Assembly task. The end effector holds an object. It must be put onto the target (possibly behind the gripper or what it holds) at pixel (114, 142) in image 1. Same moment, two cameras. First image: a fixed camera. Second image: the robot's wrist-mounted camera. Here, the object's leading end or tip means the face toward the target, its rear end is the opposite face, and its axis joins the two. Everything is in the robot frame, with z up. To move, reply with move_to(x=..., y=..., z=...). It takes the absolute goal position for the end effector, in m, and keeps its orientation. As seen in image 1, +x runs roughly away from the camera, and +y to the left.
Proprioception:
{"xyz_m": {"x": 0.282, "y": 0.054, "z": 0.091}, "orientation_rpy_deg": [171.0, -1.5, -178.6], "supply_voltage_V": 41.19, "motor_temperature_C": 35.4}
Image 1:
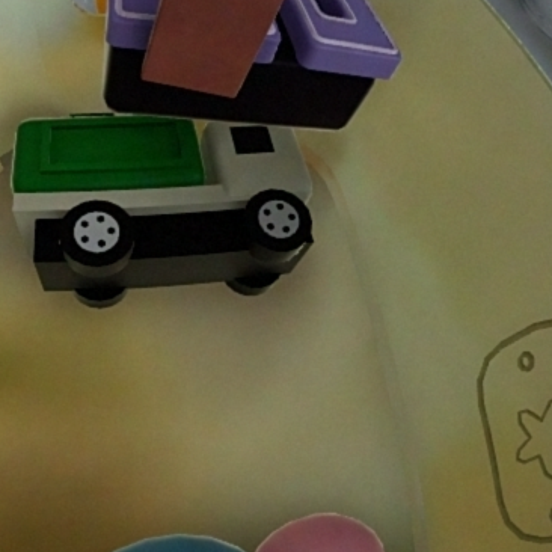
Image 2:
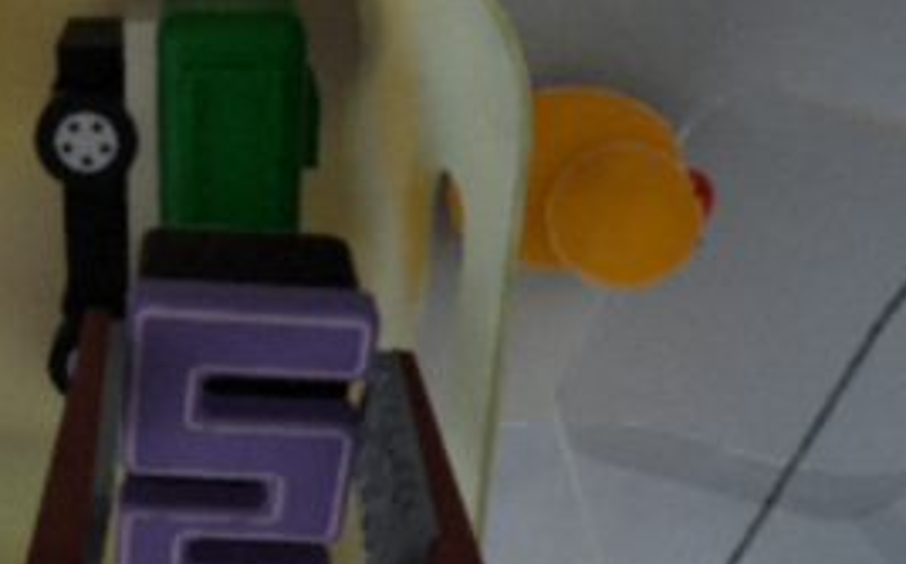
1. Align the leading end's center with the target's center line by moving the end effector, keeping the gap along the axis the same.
move_to(x=0.277, y=0.083, z=0.091)
